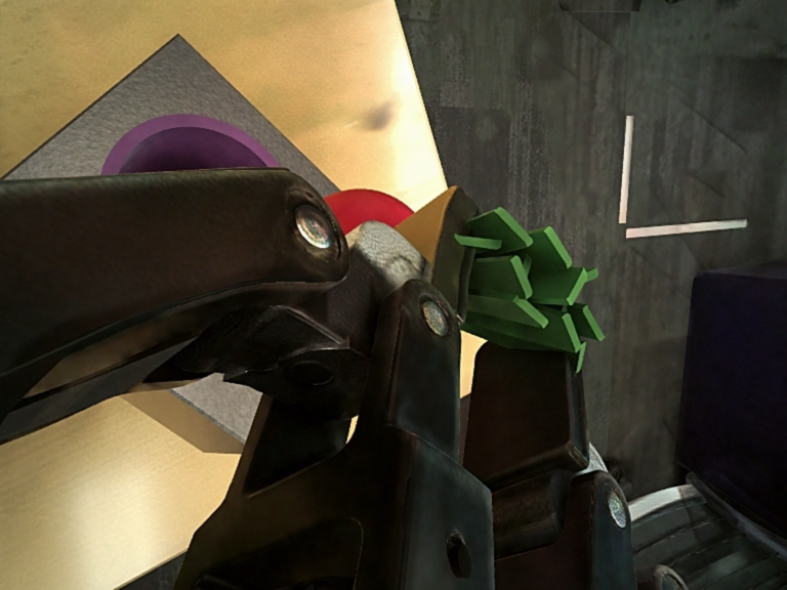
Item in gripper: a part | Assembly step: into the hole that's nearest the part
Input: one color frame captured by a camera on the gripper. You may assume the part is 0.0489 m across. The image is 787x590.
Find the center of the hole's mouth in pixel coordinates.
x=209, y=208
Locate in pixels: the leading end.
x=363, y=277
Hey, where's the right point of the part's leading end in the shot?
x=436, y=291
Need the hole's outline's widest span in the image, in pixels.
183 px
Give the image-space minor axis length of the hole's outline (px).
154 px
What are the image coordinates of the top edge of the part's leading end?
x=374, y=191
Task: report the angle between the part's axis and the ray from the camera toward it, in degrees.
25°
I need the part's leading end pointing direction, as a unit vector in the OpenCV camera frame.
[-0.47, -0.04, 0.88]
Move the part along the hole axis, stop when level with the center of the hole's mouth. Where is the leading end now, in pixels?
x=318, y=297
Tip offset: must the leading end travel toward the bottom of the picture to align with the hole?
No
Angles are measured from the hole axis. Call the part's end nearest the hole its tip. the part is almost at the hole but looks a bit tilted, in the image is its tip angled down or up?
its tip is angled up.
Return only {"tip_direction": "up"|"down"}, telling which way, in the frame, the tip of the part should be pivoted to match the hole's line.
{"tip_direction": "down"}
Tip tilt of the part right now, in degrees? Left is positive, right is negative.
-6°
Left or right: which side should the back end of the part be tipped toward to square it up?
Right
